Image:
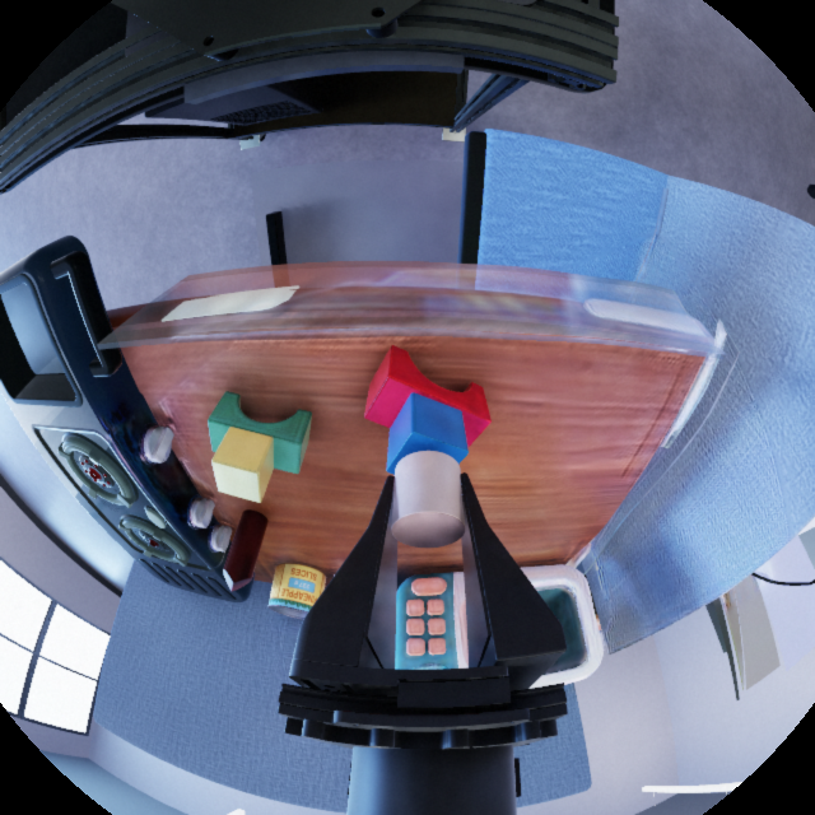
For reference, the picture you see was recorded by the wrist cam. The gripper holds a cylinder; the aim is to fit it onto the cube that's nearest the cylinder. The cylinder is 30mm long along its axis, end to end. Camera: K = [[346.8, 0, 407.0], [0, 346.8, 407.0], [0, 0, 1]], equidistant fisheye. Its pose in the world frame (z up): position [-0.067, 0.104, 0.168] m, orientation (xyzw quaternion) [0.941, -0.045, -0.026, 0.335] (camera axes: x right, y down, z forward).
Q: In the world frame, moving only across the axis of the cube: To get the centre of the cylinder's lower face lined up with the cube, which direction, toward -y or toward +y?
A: -y
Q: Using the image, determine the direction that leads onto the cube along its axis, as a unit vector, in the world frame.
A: [0.00, 0.00, -1.00]
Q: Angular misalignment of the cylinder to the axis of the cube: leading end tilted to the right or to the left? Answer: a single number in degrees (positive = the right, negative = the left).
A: 0.7
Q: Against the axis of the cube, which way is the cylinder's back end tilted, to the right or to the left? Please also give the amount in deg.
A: 0.7° left
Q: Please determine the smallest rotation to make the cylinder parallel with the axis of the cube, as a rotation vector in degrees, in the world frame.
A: [-1, 1, 0]
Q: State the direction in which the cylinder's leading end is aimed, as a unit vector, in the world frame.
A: [0.01, 0.01, -1.00]
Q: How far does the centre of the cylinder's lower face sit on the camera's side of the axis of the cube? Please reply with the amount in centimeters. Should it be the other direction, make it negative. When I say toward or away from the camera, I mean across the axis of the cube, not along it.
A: 0.32
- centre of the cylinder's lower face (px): (427,472)
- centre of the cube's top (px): (426,462)
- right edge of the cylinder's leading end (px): (460,471)
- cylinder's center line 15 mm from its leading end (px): (428,500)
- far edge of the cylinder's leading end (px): (428,491)
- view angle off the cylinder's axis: 50.7°
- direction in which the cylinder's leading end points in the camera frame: [0.03, -0.64, 0.77]
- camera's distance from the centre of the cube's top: 16.0 cm
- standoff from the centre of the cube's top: 0.85 cm
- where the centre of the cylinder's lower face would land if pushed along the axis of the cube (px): (427,457)
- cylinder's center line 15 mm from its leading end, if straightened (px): (428,500)
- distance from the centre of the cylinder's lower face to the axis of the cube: 0.32 cm
